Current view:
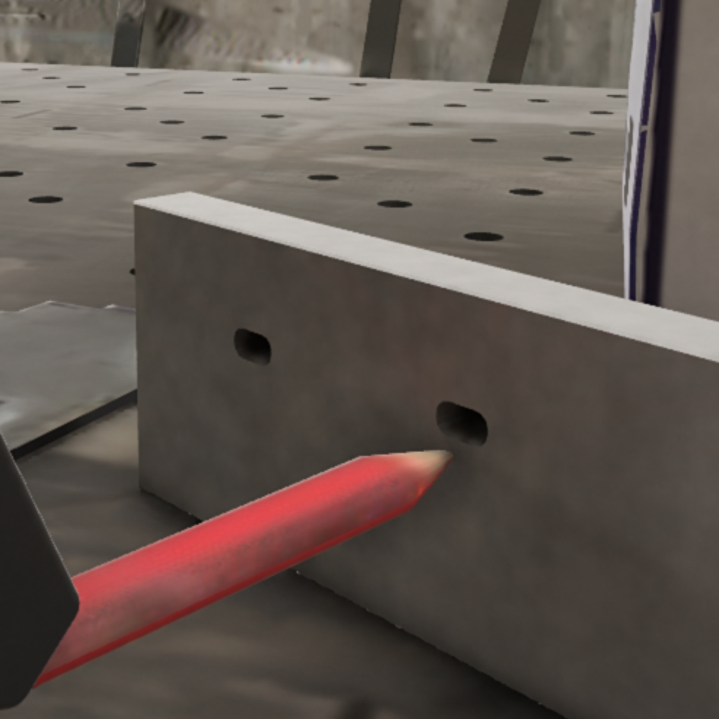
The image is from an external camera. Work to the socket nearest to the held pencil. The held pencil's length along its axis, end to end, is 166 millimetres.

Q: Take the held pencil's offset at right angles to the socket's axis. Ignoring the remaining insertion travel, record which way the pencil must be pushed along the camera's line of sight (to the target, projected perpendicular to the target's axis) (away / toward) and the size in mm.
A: Toward, 3 mm
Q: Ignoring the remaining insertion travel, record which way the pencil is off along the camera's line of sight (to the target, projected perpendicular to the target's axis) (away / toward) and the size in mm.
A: Away, 3 mm
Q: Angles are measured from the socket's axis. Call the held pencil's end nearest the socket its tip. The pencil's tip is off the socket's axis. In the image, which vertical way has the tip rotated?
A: Up
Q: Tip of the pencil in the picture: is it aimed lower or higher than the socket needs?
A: higher
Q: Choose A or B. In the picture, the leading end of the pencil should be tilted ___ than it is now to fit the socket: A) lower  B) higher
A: A
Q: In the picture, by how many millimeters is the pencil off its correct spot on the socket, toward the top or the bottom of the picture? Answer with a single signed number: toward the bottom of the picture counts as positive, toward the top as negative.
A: +4 mm
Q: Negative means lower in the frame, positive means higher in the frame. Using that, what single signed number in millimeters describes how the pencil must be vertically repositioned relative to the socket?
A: +4 mm
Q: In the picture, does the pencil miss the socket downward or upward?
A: It misses downward in the picture.
